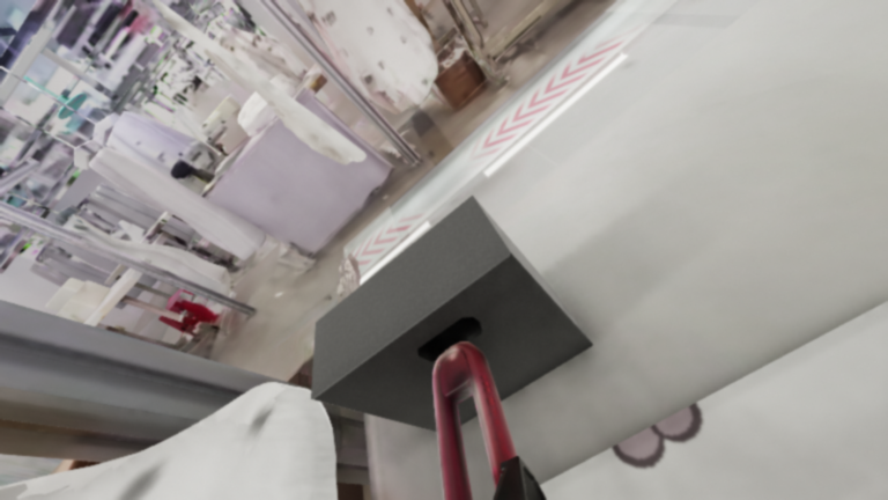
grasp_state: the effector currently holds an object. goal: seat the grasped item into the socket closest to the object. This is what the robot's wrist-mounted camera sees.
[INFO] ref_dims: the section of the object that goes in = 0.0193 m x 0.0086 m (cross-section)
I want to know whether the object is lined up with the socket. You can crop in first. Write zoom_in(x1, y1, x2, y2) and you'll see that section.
zoom_in(370, 240, 630, 500)
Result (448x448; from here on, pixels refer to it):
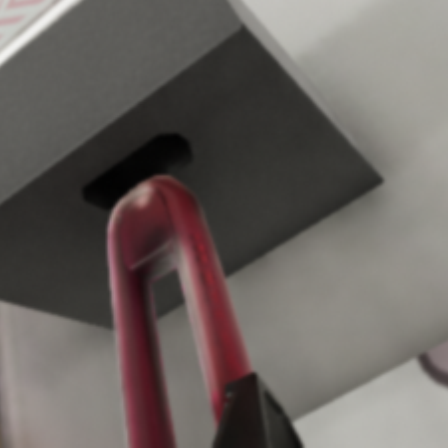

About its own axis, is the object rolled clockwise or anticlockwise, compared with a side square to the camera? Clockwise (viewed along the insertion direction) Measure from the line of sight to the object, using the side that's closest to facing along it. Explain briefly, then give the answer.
Across its leading end, its midline runs from (125, 202) to (169, 174)
Square to the camera, that would run from (118, 193) to (175, 182)
So it's rolled about 32° anticlockwise
So: Anticlockwise

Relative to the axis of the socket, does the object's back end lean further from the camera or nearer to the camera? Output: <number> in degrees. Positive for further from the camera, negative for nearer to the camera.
-6

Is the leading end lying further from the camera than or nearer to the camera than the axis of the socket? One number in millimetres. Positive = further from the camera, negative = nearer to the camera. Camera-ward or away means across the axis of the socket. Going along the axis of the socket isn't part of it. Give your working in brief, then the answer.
Leading end at (147, 188), socket at (139, 173)
Gap along the axis ≈ 3.8 mm
Pushed straight in, it lands at (141, 172)
Its miss has a component of 0.5 px nearer to the camera
Scale that way ≈ 2.82 px/mm
Offset = 0.5 / 2.82 = 0.2 mm
So: -0.2

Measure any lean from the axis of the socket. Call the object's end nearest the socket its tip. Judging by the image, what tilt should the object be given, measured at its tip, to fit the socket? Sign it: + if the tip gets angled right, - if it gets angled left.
-6°
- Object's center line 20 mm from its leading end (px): (165, 287)
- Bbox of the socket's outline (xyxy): [82, 133, 197, 209]
